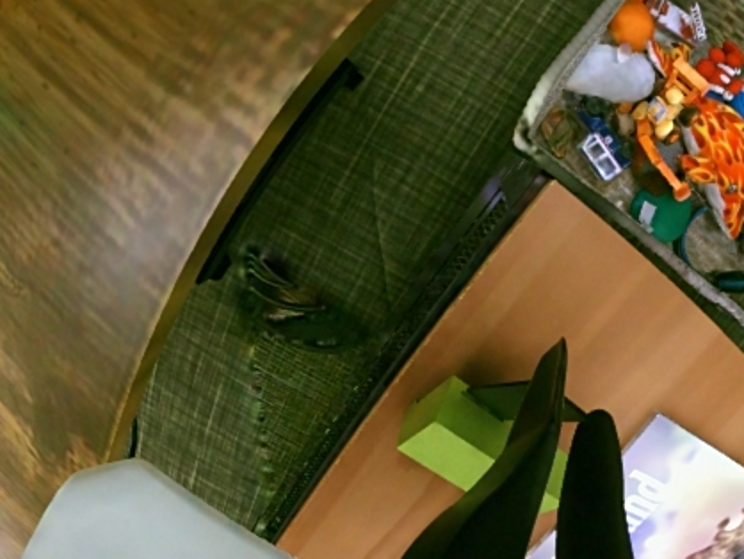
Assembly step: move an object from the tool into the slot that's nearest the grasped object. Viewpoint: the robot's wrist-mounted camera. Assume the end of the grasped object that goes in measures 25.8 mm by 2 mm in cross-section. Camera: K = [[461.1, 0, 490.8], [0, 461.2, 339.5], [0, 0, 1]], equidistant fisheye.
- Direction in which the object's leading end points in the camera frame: [-0.44, 0.14, 0.89]
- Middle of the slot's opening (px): [483, 406]

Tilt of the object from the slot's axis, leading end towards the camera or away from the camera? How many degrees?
Away, 24°

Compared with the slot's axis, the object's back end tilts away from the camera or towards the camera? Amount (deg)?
Towards, 24°
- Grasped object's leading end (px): [485, 404]
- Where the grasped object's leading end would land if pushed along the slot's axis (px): [483, 405]
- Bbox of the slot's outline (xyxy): [461, 389, 504, 423]
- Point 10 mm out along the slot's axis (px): [496, 398]

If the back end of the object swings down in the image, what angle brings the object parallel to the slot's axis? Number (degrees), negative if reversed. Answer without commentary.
-13

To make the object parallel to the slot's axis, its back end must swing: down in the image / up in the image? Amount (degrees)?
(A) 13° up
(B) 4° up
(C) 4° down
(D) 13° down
A
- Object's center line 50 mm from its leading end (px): [541, 402]
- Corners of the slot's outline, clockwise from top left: [462, 389], [504, 419], [503, 423], [461, 393]
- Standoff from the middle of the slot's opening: 2.0 mm
